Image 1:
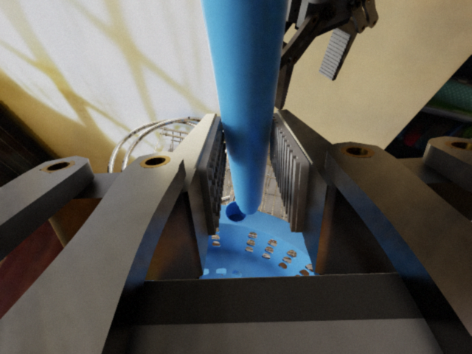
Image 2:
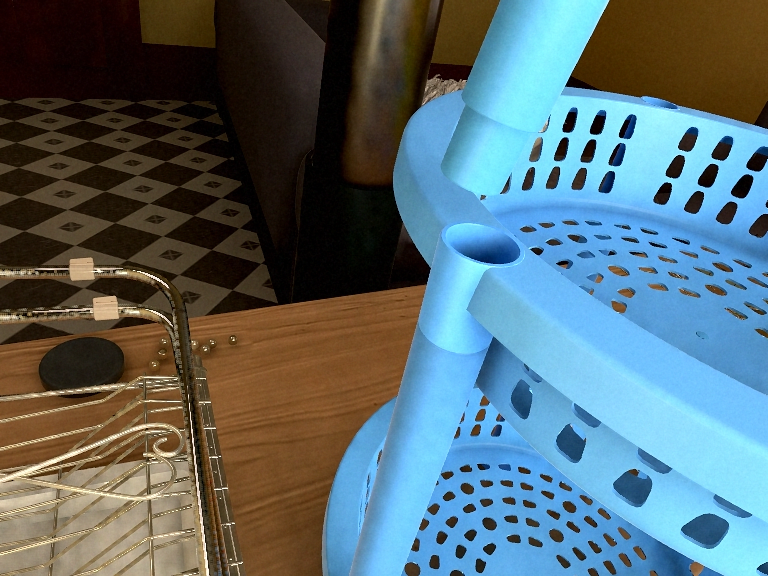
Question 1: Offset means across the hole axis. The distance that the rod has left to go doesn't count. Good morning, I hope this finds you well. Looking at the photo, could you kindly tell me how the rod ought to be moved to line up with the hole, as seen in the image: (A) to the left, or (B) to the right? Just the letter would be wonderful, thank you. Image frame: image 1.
A
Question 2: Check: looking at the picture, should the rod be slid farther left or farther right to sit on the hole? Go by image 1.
Farther left
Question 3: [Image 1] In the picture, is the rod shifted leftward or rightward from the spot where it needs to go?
It's shifted rightward.
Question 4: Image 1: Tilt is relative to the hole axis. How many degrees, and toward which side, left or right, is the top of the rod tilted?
4 degrees, left
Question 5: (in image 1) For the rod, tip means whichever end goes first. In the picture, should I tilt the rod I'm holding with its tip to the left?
Yes
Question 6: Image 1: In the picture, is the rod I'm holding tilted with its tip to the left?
No
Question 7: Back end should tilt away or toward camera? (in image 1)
away
